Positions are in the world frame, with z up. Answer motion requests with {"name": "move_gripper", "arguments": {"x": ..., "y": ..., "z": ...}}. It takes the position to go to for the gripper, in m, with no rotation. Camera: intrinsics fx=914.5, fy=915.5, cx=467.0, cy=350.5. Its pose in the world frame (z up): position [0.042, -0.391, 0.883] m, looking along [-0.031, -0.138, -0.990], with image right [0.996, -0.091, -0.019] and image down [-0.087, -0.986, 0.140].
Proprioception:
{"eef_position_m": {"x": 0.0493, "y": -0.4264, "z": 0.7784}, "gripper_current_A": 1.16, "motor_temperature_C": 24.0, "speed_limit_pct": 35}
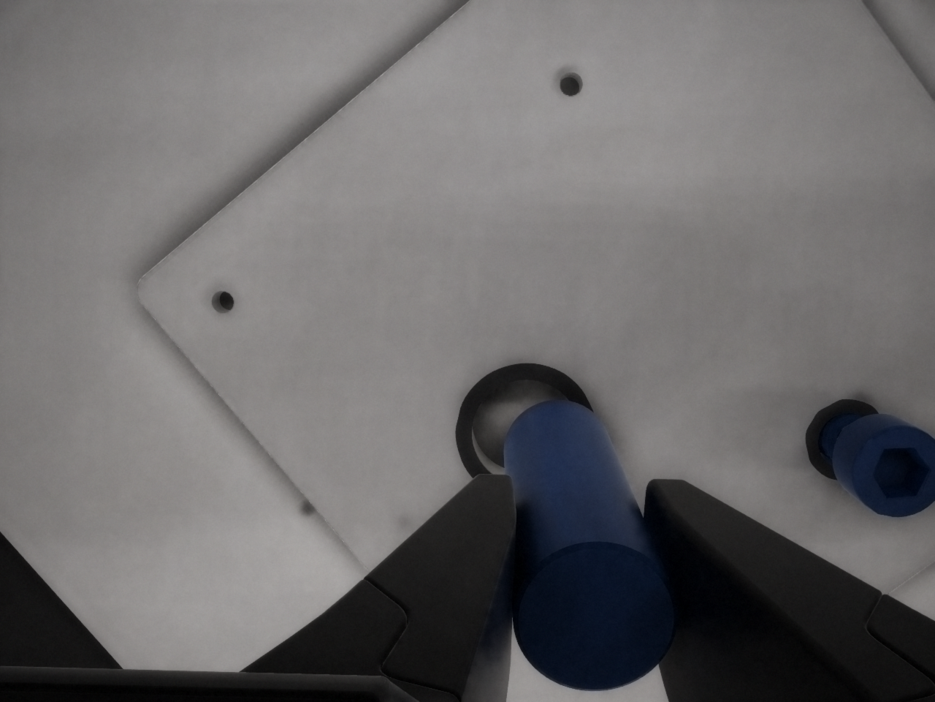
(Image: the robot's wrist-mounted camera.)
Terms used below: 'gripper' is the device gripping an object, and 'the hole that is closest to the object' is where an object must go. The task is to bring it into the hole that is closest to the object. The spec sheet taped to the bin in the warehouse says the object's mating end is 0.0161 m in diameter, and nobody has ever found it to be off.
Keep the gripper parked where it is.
{"name": "move_gripper", "arguments": {"x": 0.0493, "y": -0.4264, "z": 0.7784}}
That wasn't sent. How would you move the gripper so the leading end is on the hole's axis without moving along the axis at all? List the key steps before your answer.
Now at {"x": 0.0493, "y": -0.4264, "z": 0.7784}
Move by {"x": -0.0043, "y": 0.0020, "z": 0.0000}
x: 0.0493 - 0.0043 = 0.0450
y: -0.4264 + 0.0020 = -0.4244
z: 0.7784 + 0.0000 = 0.7784
=> {"name": "move_gripper", "arguments": {"x": 0.0450, "y": -0.4244, "z": 0.7784}}
